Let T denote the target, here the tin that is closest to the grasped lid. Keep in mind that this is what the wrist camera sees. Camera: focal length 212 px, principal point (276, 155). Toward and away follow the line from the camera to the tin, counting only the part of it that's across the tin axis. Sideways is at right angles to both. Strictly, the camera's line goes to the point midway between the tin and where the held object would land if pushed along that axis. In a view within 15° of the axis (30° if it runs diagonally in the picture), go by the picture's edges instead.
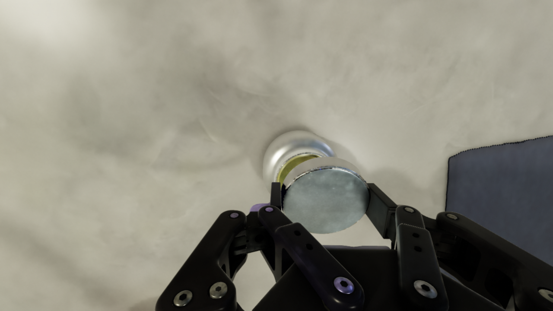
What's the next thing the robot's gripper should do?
Swing the grasped lid's rear end 10.6° right and 10.1° to the near side, pivoting on its leading end. Move the grasped lid 0.0078 m left and 0.0039 m to the far side. Then slide it straight on.
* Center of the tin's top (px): (306, 182)
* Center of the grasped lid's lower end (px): (322, 192)
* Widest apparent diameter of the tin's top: 63 px
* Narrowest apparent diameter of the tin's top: 57 px
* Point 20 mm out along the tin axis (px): (311, 192)
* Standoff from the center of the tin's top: 0.0356 m
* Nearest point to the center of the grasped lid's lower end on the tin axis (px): (315, 201)
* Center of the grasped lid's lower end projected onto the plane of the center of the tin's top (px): (312, 175)
